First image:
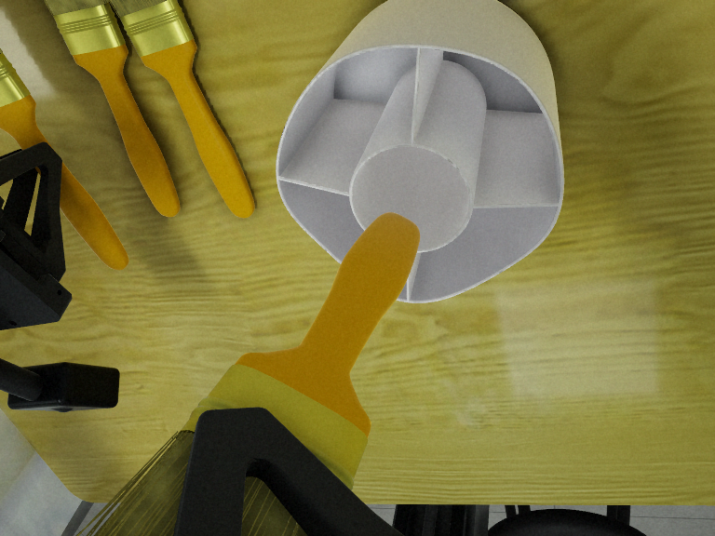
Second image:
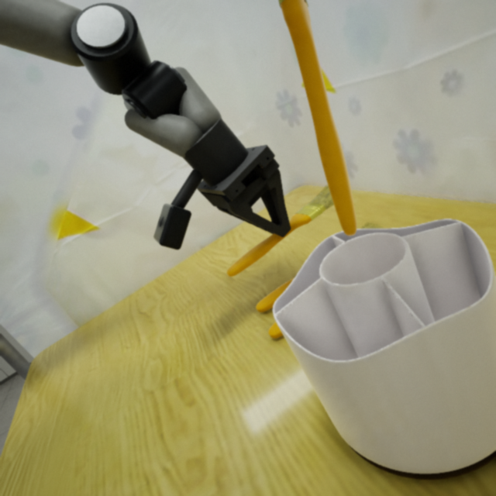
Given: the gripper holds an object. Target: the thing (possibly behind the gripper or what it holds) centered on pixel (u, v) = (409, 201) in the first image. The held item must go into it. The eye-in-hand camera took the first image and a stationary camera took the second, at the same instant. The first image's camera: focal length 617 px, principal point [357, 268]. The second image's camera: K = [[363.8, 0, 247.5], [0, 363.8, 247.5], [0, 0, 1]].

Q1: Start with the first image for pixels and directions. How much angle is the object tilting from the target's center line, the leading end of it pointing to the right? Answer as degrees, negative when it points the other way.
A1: +5.5

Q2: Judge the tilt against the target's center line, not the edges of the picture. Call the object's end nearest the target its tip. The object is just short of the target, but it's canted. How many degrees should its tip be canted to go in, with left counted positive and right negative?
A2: +5.5°

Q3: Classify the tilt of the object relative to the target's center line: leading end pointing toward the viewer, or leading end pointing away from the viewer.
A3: away

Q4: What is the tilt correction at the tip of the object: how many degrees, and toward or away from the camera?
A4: 7.4° toward the camera
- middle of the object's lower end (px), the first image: [402, 221]
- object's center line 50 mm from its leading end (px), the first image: [369, 279]
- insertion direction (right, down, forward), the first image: [0.22, -0.57, 0.79]
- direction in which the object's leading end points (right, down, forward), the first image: [0.28, -0.44, 0.85]
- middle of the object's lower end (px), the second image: [351, 233]
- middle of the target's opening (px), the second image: [361, 257]
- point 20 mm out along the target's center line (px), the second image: [349, 228]
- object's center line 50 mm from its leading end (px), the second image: [329, 146]
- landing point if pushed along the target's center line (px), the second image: [361, 256]
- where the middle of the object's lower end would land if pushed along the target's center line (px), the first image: [408, 201]
